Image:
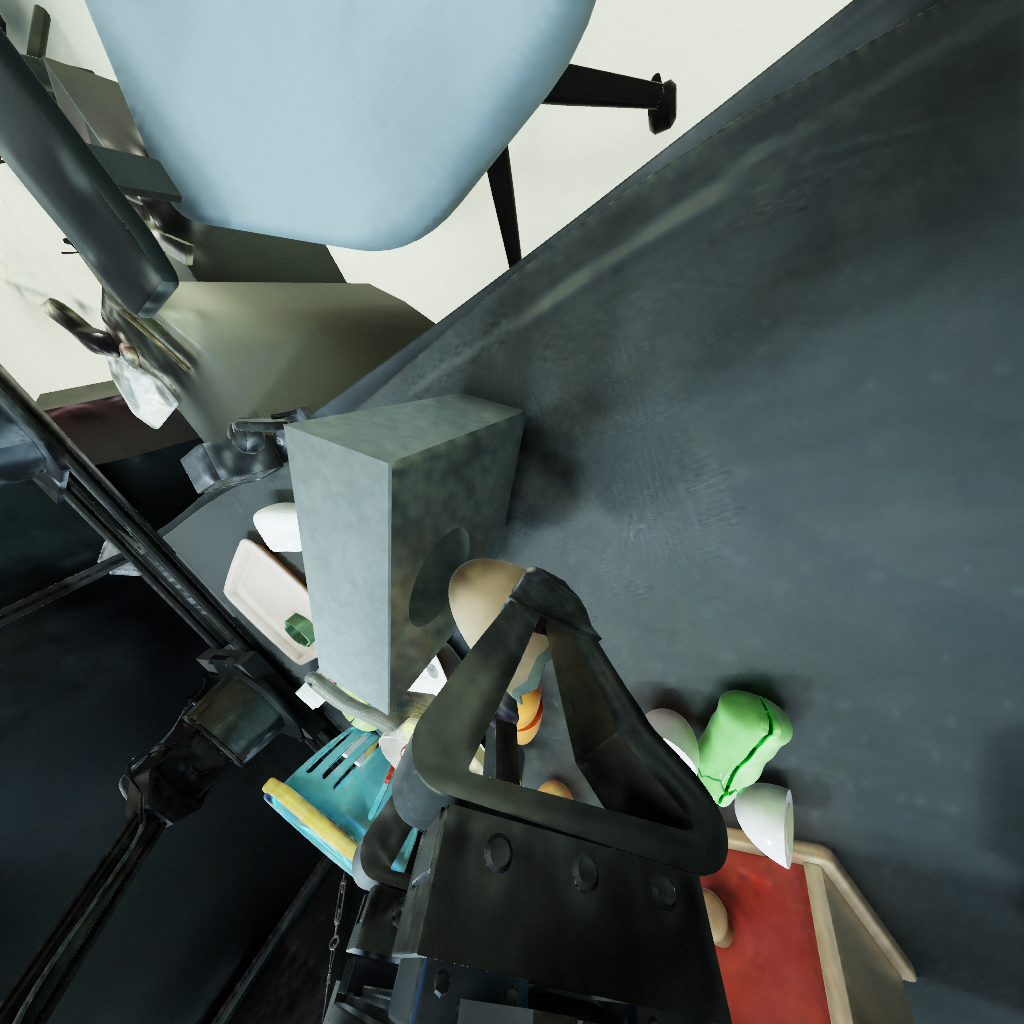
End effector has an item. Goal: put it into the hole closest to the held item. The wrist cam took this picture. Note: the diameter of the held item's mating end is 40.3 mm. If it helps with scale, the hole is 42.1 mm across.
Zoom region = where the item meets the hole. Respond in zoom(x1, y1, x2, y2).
zoom(350, 480, 610, 740)
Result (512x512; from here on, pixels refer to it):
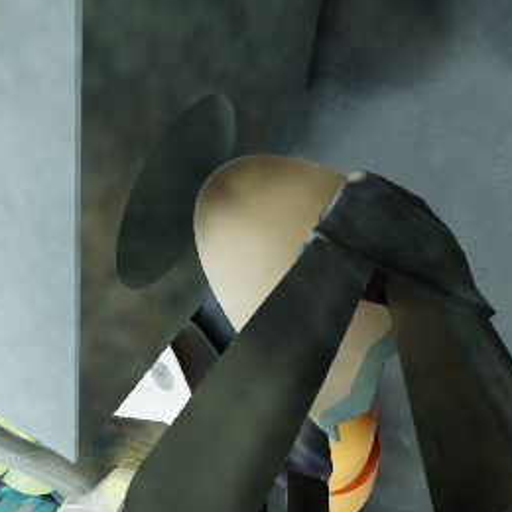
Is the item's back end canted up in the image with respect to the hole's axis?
no
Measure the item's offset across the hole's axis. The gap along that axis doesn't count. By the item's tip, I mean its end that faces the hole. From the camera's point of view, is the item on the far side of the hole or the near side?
The far side
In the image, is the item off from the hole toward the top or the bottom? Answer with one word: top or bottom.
top
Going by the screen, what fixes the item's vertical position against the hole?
Bring it lower
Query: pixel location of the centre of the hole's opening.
(182, 190)
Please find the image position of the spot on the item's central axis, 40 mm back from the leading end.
(359, 303)
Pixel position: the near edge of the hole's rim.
(140, 173)
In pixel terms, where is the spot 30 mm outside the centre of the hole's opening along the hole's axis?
(314, 250)
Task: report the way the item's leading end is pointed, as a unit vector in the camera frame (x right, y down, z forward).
[-0.77, -0.57, 0.28]
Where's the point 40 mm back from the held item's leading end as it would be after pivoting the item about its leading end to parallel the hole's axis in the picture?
(385, 256)
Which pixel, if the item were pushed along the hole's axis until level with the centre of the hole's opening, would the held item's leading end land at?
(201, 174)
